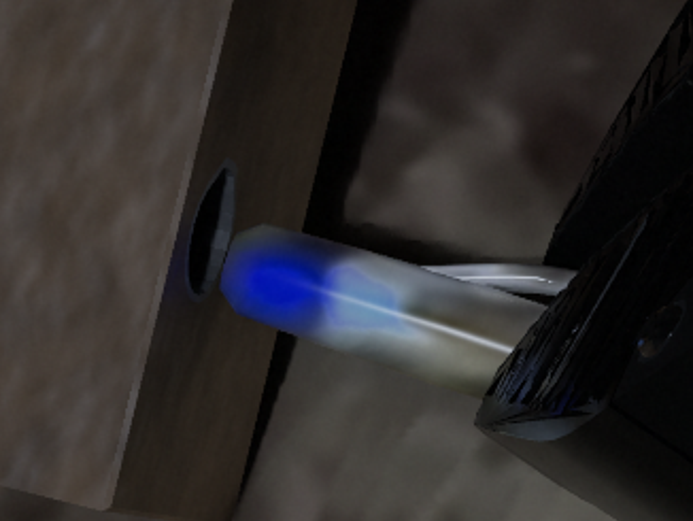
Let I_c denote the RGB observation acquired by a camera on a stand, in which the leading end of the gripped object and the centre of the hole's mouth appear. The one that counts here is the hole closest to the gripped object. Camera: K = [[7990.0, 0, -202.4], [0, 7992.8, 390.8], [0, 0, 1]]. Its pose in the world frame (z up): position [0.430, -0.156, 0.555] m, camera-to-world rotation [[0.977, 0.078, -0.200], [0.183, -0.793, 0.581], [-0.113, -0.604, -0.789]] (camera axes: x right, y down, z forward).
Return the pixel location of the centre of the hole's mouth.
(210, 236)
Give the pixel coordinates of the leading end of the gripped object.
(228, 261)
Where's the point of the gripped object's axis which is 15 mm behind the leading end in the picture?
(400, 317)
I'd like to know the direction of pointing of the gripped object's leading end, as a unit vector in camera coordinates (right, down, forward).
[-0.93, -0.31, 0.18]
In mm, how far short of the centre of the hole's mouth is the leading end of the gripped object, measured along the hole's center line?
2 mm
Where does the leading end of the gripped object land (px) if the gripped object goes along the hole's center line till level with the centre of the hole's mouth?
(211, 257)
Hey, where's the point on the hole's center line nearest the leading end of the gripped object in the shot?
(228, 240)
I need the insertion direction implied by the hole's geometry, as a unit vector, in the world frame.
[-0.98, 0.19, 0.00]
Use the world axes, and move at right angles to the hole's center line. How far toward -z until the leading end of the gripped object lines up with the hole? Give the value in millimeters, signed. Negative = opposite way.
-2
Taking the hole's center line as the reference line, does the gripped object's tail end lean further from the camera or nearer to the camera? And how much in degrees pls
8° further
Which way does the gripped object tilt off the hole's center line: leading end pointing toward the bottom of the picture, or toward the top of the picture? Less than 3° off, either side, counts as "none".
up
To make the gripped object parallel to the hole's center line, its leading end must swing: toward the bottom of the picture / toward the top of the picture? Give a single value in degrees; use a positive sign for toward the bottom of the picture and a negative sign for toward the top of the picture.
5
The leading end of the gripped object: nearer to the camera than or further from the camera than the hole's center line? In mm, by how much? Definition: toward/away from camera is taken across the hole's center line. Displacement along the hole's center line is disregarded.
2 mm further
